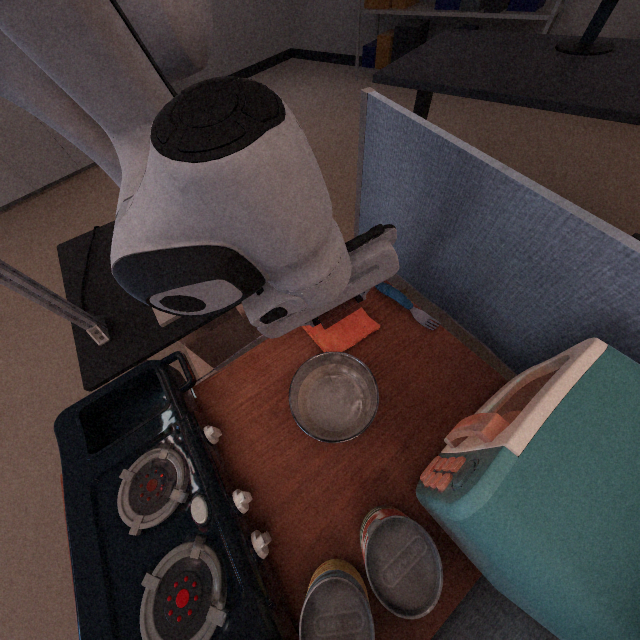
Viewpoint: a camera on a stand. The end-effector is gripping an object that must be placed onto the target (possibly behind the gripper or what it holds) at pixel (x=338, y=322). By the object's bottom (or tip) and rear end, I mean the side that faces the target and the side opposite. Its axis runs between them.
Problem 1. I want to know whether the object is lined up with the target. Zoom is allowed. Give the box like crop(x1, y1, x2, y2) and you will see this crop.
crop(260, 230, 430, 400)
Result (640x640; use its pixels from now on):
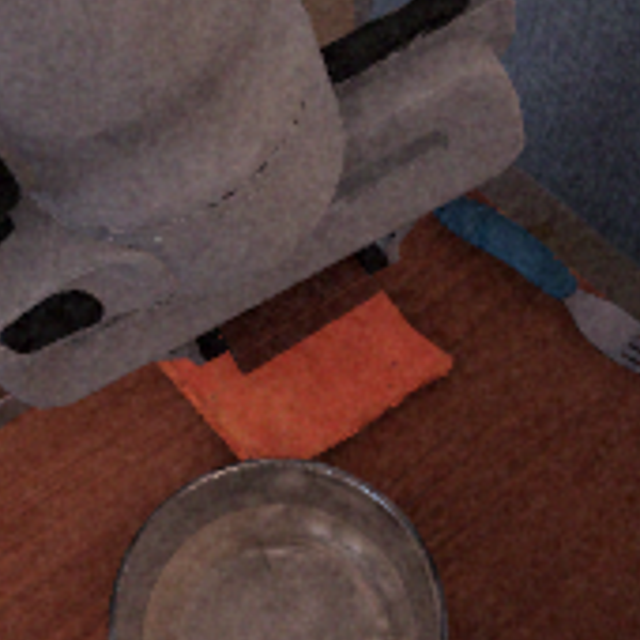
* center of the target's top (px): (295, 346)
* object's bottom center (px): (294, 305)
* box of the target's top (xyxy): [139, 220, 458, 496]
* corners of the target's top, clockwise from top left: (139, 331), (309, 220), (458, 361), (277, 496)
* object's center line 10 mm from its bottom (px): (287, 294)
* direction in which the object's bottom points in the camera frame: [0.34, 0.41, 0.85]
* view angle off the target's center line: 31°
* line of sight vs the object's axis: 32°

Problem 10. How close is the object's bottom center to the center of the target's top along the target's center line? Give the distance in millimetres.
Hard to tell from this far: roughly 27 to 71 mm. A closer look would settle it.
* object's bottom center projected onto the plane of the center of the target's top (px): (295, 351)

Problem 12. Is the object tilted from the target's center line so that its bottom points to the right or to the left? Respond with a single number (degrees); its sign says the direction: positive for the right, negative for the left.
+15

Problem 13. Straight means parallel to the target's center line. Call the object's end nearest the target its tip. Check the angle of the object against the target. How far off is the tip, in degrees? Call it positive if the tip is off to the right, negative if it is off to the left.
+15°

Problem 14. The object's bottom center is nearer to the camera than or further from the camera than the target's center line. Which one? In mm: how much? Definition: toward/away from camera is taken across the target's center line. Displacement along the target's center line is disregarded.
nearer, 2.3 mm

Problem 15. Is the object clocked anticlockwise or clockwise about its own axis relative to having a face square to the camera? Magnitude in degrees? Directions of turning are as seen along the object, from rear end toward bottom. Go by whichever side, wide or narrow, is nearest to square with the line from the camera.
0°

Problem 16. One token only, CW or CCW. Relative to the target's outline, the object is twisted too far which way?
CW

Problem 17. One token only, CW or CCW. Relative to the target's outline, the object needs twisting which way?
CCW

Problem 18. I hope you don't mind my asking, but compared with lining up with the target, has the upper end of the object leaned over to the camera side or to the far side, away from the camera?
Camera side

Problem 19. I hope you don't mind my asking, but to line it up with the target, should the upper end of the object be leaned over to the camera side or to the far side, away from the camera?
Far side
